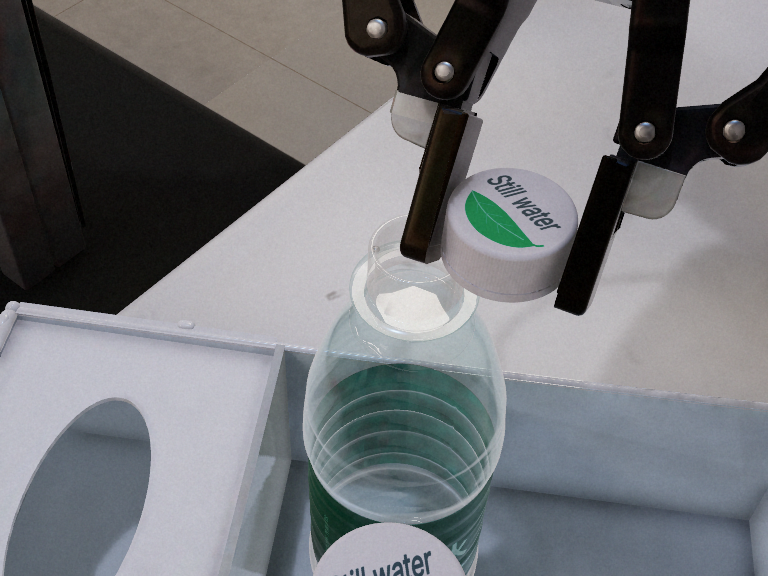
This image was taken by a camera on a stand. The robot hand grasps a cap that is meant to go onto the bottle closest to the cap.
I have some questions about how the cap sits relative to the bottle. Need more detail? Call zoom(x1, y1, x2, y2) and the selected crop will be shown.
zoom(290, 80, 710, 500)
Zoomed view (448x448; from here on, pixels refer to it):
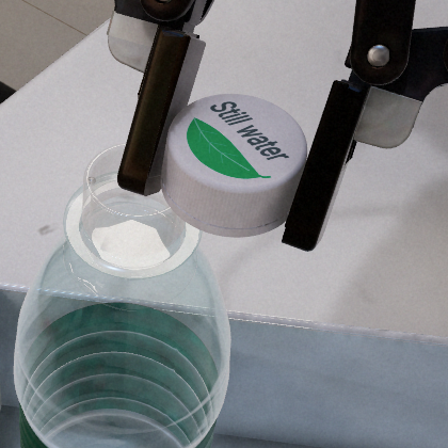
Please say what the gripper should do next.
Move the cap 22.2 mm to the left and 0.8 mm away from the viewer. Then guide it straight on.
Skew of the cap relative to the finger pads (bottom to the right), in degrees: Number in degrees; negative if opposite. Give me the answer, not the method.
1
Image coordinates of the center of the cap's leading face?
(230,185)
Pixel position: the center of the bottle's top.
(136,178)
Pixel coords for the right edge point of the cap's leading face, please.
(299,193)
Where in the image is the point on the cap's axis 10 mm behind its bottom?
(235,155)
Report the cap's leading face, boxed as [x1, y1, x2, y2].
[160, 136, 299, 238]
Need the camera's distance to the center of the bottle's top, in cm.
27.3 cm
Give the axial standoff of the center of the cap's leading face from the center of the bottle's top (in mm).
2.7
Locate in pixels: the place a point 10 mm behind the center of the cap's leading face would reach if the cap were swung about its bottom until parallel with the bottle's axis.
(235,155)
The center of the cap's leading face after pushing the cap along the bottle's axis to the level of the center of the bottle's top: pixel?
(228,192)
